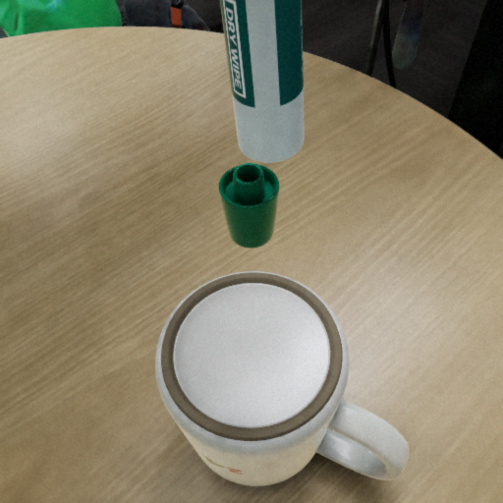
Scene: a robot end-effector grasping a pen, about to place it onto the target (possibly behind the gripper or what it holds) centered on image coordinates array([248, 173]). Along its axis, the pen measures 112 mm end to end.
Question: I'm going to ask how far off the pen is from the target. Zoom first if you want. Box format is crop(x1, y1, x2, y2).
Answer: crop(180, 40, 390, 250)
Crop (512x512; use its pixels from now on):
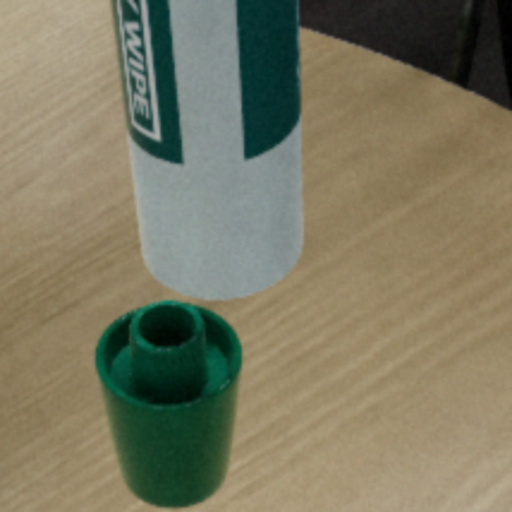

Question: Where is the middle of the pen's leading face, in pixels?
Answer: [222, 246]

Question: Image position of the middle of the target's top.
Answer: [166, 325]

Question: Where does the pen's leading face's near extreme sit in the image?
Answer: [225, 302]

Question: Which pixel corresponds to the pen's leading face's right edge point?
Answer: [303, 240]

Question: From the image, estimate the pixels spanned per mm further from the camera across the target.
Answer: 5.9

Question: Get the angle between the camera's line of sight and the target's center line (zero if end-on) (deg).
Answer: 44 deg

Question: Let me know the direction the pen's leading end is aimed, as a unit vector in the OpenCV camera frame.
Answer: [0.09, 0.60, 0.79]

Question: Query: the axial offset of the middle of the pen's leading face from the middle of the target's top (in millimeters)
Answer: 14 mm

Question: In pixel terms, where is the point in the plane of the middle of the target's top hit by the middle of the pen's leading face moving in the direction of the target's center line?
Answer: [222, 335]

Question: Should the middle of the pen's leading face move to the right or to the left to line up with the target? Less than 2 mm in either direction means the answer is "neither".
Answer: left

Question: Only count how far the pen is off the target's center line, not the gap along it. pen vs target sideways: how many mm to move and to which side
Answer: 7 mm, left

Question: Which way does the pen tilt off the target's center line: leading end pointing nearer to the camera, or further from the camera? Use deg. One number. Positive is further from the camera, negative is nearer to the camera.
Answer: -2

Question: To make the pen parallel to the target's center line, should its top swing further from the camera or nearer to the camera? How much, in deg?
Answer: nearer, 2 deg

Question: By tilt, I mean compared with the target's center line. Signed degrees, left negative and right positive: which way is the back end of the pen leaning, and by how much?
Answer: -3°

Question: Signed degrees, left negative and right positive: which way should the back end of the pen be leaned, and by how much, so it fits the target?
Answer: +3°

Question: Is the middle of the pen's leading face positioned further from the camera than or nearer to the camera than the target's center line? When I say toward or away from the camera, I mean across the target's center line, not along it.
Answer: nearer

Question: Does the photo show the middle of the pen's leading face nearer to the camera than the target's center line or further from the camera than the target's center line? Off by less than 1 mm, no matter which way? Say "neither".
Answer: nearer
